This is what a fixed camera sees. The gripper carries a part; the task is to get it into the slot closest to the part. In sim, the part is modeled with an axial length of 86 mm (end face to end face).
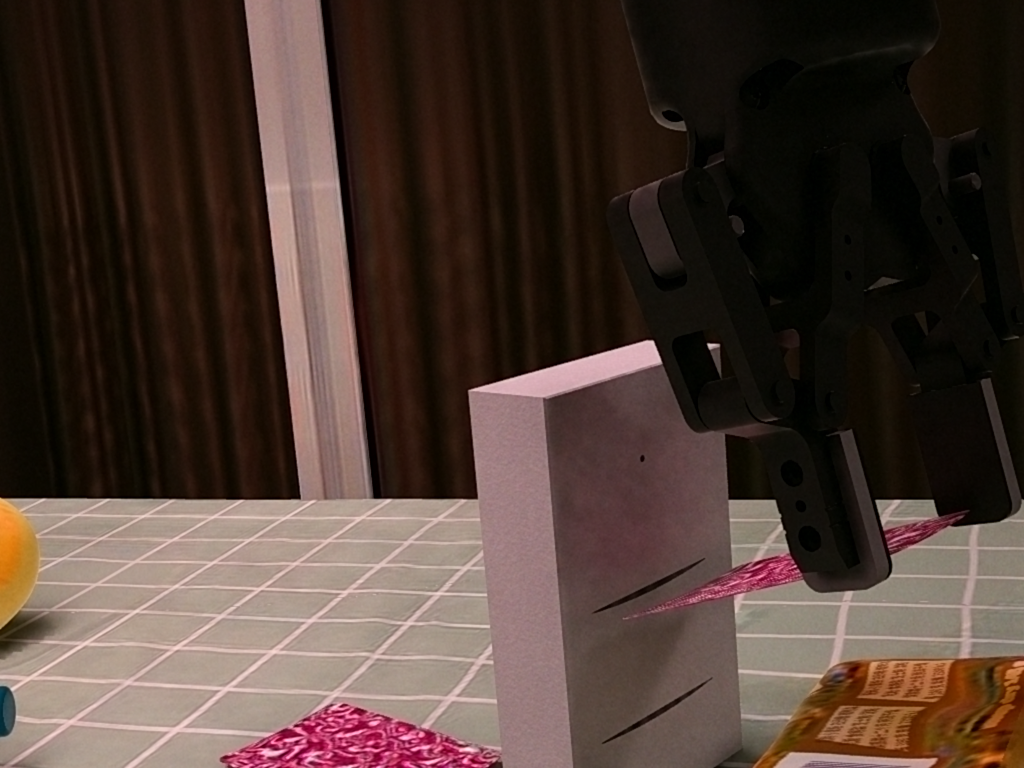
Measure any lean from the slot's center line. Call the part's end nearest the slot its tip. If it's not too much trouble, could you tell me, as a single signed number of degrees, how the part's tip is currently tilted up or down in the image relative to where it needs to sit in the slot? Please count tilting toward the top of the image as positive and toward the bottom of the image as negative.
-17°

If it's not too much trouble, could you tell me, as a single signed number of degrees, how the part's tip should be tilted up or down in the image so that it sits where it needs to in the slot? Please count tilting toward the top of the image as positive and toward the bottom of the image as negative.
+17°

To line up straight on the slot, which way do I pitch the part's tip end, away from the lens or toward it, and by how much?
Toward the lens, 12°
